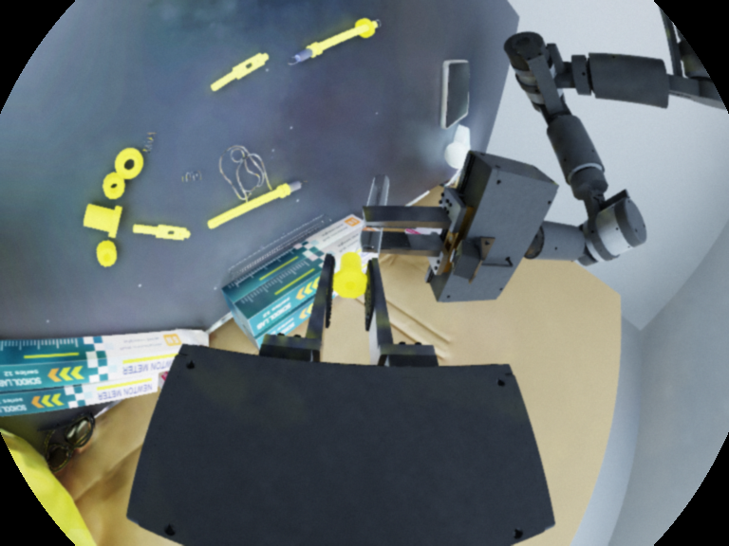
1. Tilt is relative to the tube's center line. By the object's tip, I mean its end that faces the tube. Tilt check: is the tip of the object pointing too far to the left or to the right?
left

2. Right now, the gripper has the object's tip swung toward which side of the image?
Left

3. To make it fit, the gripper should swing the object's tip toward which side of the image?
Right

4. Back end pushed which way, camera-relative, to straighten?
Away from the camera.

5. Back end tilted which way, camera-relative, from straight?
Toward the camera.

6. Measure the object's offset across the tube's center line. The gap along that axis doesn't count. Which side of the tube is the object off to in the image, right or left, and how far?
Left, 10.8 mm
